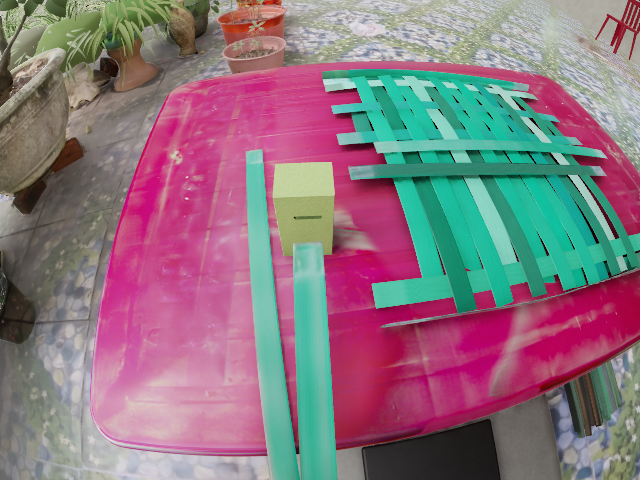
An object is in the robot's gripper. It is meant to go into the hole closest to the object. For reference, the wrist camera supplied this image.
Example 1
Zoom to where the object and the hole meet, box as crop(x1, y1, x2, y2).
crop(210, 140, 400, 330)
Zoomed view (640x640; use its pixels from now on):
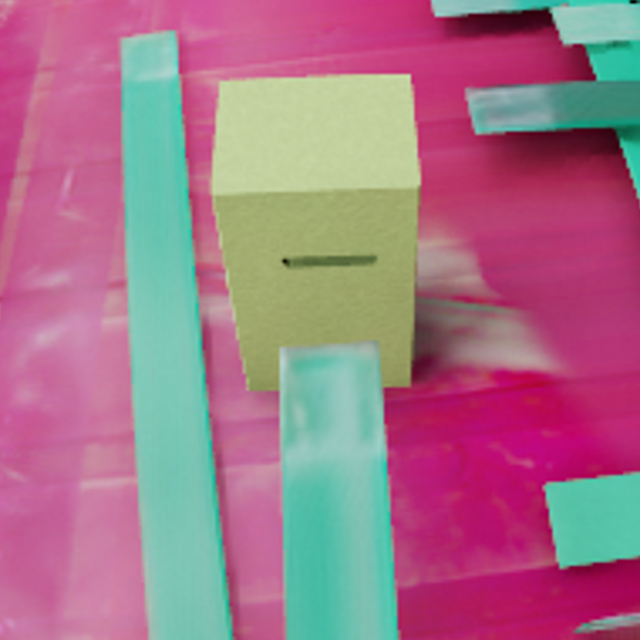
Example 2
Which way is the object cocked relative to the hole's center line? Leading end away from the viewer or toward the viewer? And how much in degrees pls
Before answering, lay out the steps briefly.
If it were straight, the object would be seen about 56° from end-on
It's seen about 60° from end-on
Its tail end leans 60 - 56 = 4° away from the viewer, so its leading end points toward the viewer
So: toward, 4 degrees
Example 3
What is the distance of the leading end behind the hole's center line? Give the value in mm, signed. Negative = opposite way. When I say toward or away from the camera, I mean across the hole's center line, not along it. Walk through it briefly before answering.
Leading end at (329, 342), hole at (330, 261)
Gap along the axis ≈ 21.3 mm
Pushed straight in, it lands at (327, 237)
Its miss has a component of 24.1 px toward the viewer
Scale that way ≈ 3.72 px/mm
Offset = 24.1 / 3.72 = 6.5 mm
So: -6.5
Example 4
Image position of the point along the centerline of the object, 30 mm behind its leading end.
(335, 523)
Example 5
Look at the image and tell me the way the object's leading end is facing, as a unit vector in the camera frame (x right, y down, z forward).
[-0.05, -0.86, 0.51]
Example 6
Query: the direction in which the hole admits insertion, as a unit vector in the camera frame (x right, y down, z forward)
[-0.04, -0.82, 0.57]
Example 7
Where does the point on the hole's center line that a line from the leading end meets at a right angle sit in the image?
(332, 365)
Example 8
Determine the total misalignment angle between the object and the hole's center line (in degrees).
4 degrees
